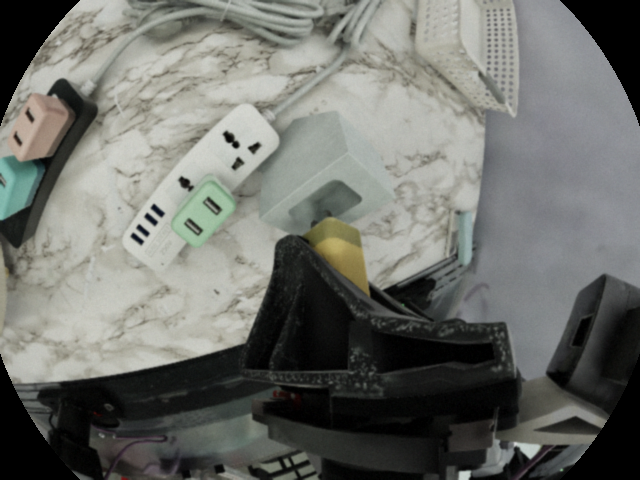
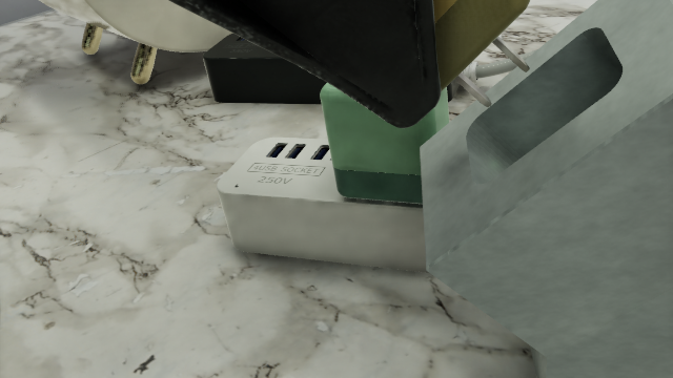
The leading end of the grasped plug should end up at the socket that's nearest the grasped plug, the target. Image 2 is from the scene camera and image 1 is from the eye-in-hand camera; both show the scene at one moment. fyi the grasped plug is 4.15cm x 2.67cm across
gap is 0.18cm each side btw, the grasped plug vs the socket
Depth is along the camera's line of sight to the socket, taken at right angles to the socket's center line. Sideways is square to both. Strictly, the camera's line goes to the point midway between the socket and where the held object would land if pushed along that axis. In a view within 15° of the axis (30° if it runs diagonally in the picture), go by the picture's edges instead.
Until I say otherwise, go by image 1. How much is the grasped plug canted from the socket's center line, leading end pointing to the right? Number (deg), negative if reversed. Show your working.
Leading end at (321, 216)
20 mm back along its center line: (323, 243)
If it were straight, that would be at (323, 243)
The difference has a component of 0.9 px to the left
At about 1.7 px/mm, that's 0.9 / 1.7 = 0.5 mm
Its tail end leans asin(0.5 / 20) = 1° that way, so its leading end points to the right
Final answer: 1
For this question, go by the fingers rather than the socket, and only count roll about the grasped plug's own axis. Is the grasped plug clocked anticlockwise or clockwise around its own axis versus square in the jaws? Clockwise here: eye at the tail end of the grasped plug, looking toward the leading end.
Anticlockwise
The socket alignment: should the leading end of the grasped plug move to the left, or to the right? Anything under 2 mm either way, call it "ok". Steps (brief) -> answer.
Leading end at (321, 216), socket at (324, 206)
Gap along the axis ≈ 8.3 mm
Pushed straight in, it lands at (320, 206)
Its miss has a component of 4.4 px to the left
Scale that way ≈ 1.53 px/mm
Offset = 4.4 / 1.53 = 2.9 mm
Final answer: Right
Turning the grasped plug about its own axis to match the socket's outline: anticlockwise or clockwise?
Clockwise
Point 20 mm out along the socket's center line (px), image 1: (327, 231)
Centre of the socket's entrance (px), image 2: (535, 105)
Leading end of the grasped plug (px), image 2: (507, 86)
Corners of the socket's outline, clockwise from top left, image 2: (464, 127), (597, 20), (629, 77), (474, 192)
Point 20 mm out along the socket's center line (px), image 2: (483, 57)
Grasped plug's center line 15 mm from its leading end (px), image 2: (466, 49)
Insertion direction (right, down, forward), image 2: [0.75, 0.55, 0.37]
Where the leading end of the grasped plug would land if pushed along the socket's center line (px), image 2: (528, 105)
